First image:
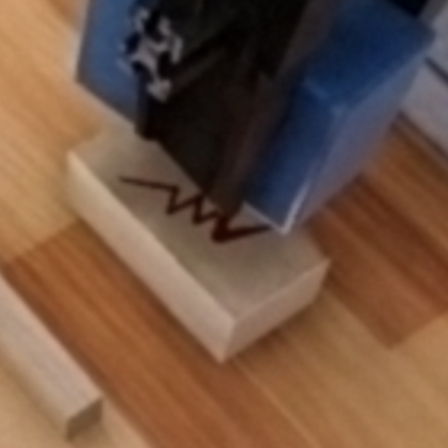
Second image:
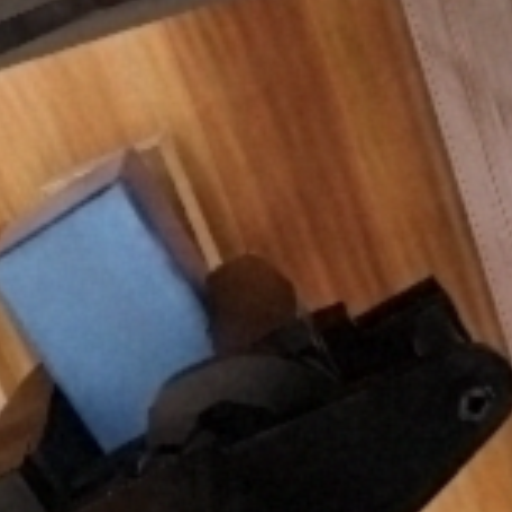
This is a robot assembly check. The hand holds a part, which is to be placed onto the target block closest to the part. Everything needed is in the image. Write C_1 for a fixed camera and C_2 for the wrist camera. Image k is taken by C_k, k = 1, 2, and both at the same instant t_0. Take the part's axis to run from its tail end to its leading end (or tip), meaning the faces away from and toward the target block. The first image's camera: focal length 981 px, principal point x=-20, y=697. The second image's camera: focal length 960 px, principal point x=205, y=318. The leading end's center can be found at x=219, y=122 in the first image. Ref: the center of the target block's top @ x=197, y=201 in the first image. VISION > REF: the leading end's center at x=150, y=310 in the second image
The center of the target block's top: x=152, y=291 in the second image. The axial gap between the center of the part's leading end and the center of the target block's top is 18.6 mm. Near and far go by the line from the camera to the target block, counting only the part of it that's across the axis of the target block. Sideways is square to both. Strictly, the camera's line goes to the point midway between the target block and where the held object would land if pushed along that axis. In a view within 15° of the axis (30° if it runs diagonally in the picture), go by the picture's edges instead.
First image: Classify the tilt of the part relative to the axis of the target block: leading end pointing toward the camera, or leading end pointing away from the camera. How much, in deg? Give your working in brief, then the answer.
If it were straight, the part would be seen about 47° from end-on
It's seen about 52° from end-on
Its tail end leans 52 - 47 = 5° away from the camera, so its leading end points toward the camera
Final answer: 5° toward
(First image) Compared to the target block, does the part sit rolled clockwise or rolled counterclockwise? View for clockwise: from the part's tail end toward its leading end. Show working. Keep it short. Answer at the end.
Across its leading end, its midline runs from x=115, y=49 to x=330, y=201
Matched to the target block, that would run from x=130, y=40 to x=315, y=211
So it's rolled about 9° counterclockwise
Final answer: counterclockwise
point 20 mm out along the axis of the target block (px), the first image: x=214, y=128
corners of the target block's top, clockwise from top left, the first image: x=66, y=150, x=162, y=89, x=334, y=256, x=235, y=323
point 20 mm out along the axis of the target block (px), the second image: x=137, y=324
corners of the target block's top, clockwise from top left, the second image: x=35, y=189, x=157, y=139, x=262, y=389, x=147, y=428
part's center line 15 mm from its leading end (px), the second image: x=144, y=334
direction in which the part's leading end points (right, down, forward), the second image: [0.01, -0.30, 0.95]
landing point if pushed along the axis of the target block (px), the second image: x=162, y=281
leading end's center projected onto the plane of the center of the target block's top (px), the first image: x=203, y=190
